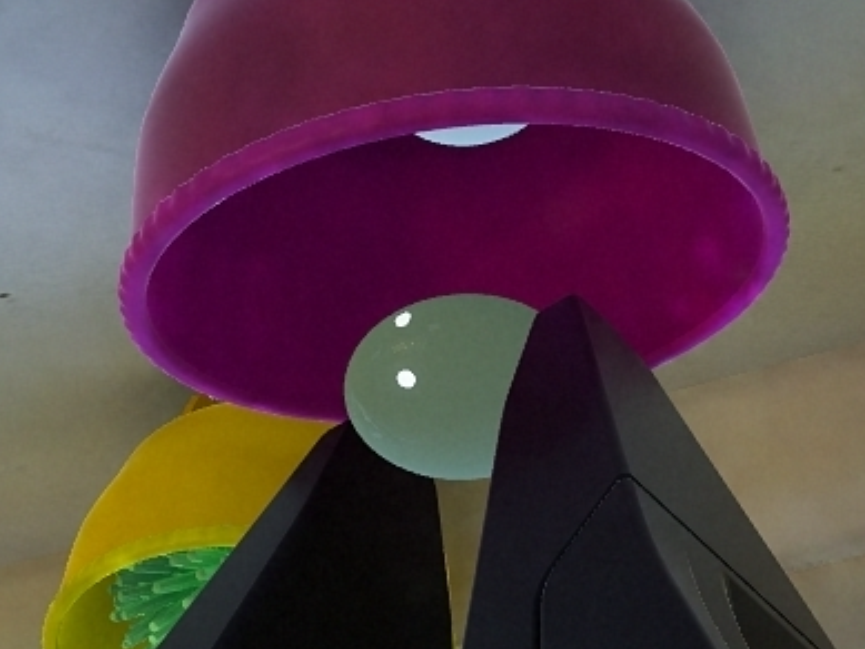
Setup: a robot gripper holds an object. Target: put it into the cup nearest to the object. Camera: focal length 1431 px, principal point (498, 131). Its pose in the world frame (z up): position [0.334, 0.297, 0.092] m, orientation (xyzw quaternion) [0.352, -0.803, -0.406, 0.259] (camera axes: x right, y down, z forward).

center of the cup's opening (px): (462, 297)
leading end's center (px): (463, 362)
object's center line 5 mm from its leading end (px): (465, 407)
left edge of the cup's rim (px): (153, 338)
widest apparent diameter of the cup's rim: 624 px
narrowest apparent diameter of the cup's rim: 281 px
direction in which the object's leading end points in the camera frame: [-0.06, -0.62, 0.79]
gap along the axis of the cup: 6.5 mm
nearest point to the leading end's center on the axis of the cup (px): (471, 365)
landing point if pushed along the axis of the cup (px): (454, 295)
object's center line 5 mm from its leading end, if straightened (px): (470, 417)

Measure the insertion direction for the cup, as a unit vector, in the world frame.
[0.00, 0.00, -1.00]

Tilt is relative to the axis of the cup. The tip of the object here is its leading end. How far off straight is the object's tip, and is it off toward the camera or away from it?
19.3°, away from the camera

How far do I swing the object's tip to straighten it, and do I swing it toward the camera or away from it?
19.3°, toward the camera

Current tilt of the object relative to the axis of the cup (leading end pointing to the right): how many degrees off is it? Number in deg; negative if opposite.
3.1

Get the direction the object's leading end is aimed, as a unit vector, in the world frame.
[-0.30, 0.15, -0.94]

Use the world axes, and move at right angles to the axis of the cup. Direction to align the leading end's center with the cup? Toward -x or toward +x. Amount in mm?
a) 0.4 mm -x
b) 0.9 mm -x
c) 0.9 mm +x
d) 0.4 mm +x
b

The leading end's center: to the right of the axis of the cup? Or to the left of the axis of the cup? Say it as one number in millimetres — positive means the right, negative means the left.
-0.6

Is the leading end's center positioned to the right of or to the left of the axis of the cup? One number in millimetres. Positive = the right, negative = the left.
-0.6

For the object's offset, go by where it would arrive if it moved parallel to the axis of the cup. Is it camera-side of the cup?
Yes.
